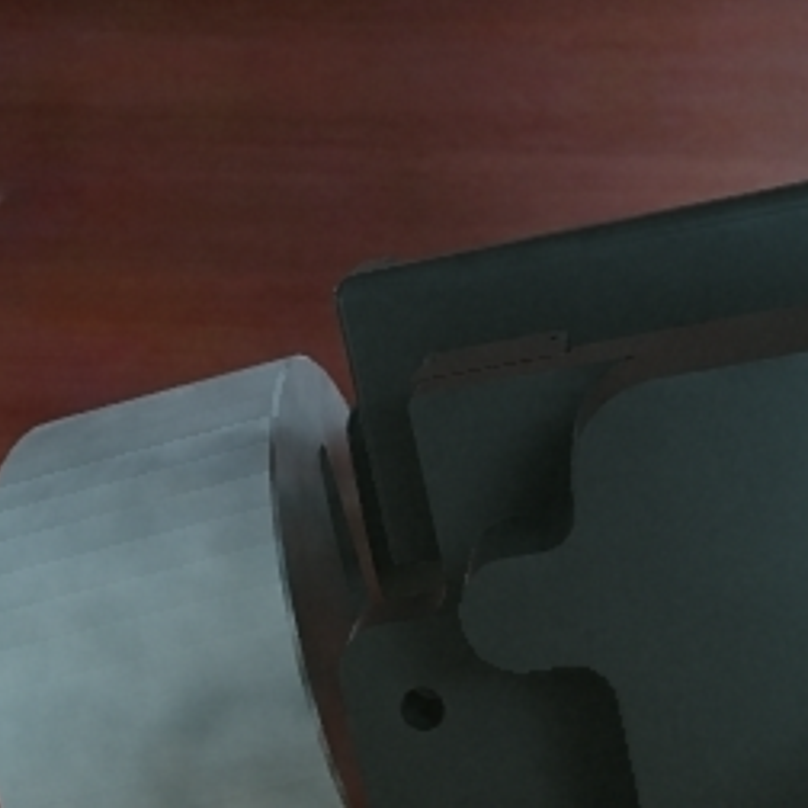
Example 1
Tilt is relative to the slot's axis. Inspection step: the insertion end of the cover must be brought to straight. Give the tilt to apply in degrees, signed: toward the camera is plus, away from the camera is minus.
-9°

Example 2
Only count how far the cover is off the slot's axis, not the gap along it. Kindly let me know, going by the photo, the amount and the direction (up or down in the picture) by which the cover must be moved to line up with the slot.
Down, 6 mm

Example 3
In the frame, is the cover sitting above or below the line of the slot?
Above
